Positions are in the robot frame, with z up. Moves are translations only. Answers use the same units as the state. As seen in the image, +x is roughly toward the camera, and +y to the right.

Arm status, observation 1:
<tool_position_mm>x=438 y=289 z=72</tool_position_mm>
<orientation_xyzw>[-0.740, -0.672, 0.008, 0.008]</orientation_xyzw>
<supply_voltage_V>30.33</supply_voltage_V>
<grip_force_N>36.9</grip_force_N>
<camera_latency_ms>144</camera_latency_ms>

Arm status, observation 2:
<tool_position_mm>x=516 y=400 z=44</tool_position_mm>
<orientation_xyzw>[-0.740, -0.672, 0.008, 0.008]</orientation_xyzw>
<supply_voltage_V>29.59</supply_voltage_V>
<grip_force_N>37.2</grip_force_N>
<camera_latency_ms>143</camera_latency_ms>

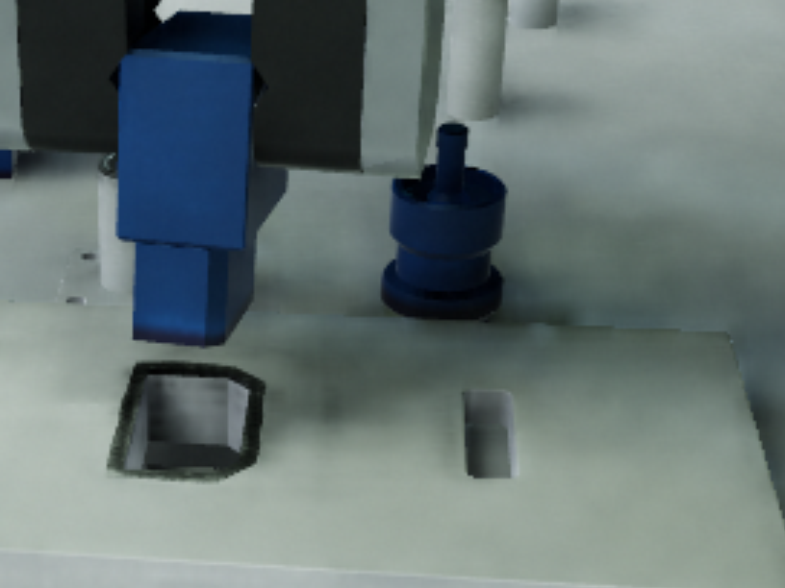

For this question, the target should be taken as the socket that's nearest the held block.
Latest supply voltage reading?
29.59 V
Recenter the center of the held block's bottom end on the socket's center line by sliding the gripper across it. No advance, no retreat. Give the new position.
x=511 y=399 z=44
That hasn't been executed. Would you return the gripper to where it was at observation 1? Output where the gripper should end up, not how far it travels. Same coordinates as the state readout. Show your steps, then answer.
Now at x=516 y=400 z=44
Move by x=-78 y=-111 z=28
x: 516 - 78 = 438
y: 400 - 111 = 289
z: 44 + 28 = 72
=> x=438 y=289 z=72
